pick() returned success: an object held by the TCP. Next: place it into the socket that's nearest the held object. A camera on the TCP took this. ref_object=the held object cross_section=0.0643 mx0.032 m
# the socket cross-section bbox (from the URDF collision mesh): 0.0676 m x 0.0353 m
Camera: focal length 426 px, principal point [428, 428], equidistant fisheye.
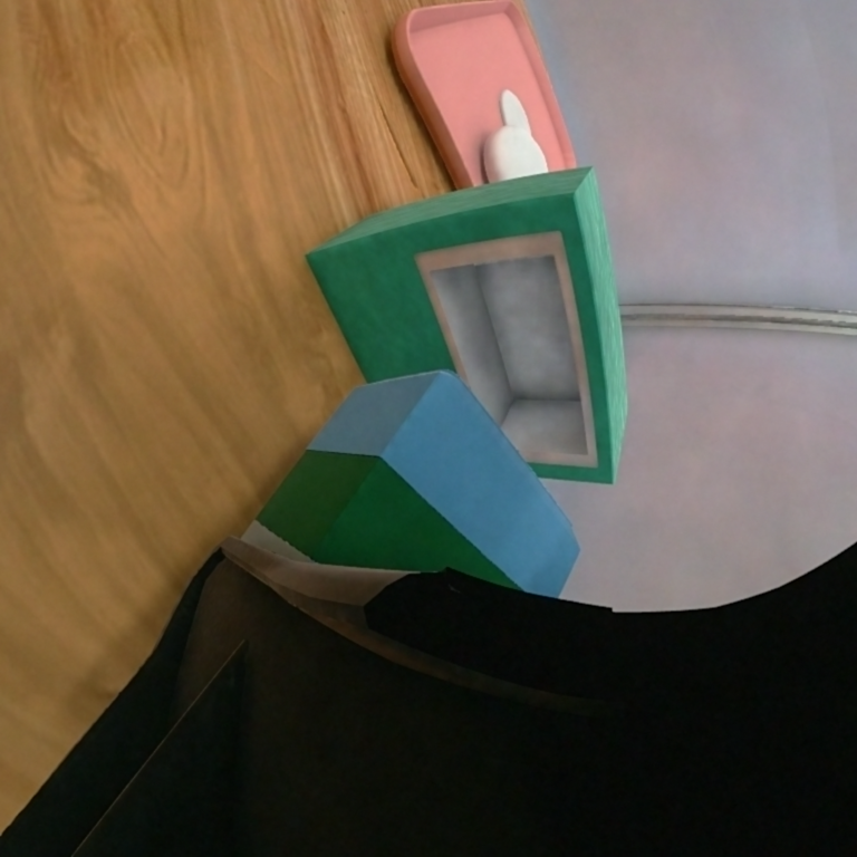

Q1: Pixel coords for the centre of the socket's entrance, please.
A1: [517, 369]
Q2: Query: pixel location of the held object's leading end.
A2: [484, 458]
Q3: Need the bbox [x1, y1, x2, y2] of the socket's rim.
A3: [428, 253, 588, 455]
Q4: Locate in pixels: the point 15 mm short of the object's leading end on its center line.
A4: [455, 509]
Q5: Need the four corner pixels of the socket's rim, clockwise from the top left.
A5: [428, 270], [553, 253], [588, 455], [490, 448]
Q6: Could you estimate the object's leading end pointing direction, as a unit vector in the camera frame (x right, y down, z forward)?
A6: [0.51, -0.75, 0.41]
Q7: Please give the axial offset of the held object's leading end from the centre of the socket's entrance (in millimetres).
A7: 33
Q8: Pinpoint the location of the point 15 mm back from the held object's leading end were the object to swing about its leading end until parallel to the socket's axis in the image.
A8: [461, 505]
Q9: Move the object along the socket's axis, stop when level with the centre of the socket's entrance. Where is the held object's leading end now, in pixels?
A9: [522, 380]
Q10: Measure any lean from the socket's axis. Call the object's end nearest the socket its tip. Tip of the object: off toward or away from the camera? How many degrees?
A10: Toward, 13.0°
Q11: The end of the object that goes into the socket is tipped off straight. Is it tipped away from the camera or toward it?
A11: toward
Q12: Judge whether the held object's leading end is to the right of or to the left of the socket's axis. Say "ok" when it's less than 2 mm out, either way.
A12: right
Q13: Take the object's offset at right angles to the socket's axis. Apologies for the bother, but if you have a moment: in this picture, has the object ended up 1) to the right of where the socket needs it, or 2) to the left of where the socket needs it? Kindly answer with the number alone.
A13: 1
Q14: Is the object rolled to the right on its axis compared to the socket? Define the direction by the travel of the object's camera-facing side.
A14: no
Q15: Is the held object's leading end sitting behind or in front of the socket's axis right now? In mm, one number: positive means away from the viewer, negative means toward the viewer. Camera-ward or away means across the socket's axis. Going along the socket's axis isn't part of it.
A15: 3
